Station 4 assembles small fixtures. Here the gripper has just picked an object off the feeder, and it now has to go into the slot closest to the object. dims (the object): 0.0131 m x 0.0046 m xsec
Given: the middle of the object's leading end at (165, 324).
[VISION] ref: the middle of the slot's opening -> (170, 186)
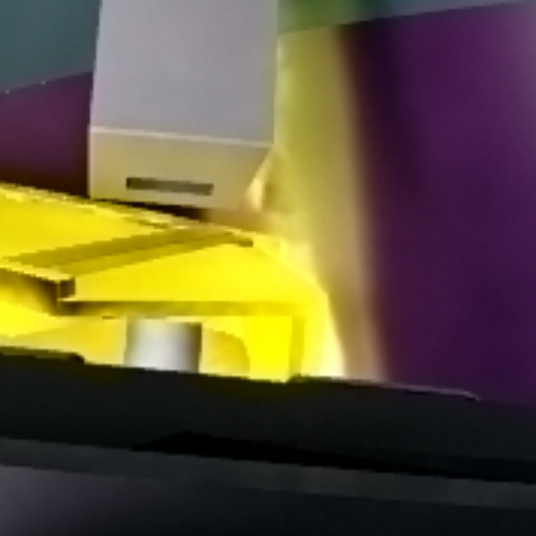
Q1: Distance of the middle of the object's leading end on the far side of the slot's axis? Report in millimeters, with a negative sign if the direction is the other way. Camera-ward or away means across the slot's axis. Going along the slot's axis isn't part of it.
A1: 4.0

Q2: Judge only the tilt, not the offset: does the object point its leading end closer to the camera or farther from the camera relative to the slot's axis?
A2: farther

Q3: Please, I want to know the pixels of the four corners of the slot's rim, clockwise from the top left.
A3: (126, 176), (217, 184), (212, 196), (125, 188)

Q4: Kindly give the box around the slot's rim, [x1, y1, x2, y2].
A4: [125, 176, 217, 196]

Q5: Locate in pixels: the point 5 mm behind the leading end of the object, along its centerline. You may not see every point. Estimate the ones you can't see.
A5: (162, 352)

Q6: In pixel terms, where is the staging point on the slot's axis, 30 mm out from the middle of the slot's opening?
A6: (159, 358)

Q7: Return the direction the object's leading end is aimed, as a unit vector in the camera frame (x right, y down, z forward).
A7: [0.08, -0.97, 0.21]

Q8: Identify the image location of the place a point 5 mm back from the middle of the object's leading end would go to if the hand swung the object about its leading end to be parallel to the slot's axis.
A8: (163, 353)

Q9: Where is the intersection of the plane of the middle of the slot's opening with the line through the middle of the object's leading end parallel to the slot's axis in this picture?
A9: (173, 193)

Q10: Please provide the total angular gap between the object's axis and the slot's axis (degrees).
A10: 8
